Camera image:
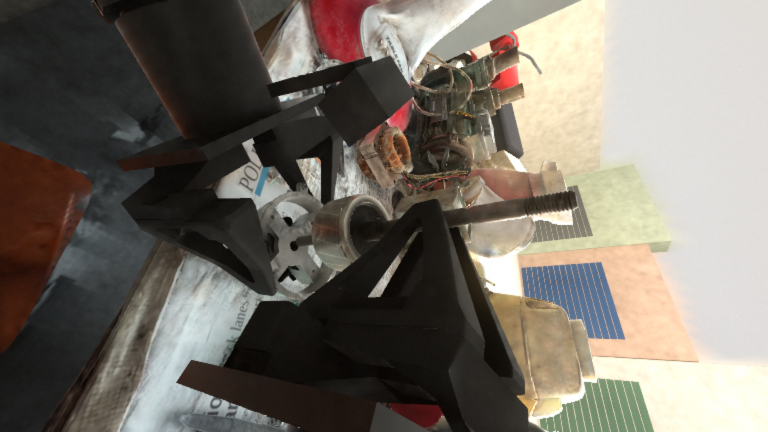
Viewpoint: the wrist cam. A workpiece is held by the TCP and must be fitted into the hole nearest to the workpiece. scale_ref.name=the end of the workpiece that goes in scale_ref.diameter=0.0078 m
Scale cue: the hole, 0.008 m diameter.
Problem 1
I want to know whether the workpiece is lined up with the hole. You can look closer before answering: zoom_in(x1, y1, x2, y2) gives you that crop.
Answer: zoom_in(240, 210, 340, 310)
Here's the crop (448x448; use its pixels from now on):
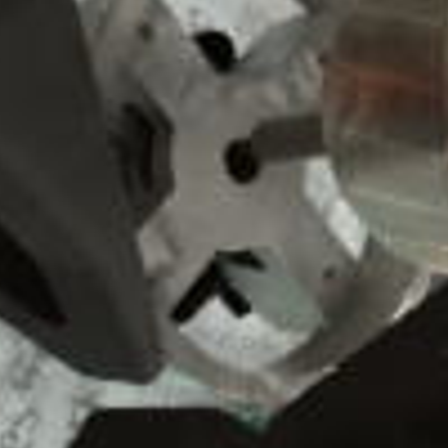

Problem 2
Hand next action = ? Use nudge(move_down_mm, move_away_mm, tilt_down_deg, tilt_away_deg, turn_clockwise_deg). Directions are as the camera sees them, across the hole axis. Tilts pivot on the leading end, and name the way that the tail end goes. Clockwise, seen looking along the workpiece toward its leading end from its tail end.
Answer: nudge(2.5, 4.5, -1, 8, 0)

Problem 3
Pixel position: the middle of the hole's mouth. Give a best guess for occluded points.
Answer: (243, 160)

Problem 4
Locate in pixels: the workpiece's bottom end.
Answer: (270, 140)

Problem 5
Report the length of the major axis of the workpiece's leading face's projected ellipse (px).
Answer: 47

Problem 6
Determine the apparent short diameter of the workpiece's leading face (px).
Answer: 40

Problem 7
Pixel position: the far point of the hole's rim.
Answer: (261, 157)

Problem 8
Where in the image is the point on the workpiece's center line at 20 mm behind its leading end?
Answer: (349, 128)

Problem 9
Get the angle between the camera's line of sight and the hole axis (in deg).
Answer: 43

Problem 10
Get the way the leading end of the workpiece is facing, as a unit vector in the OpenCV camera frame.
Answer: [-0.78, 0.15, 0.60]

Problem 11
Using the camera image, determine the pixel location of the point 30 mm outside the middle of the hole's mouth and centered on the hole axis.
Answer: (376, 138)

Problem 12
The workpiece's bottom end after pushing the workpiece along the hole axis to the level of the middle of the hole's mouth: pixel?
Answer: (220, 149)
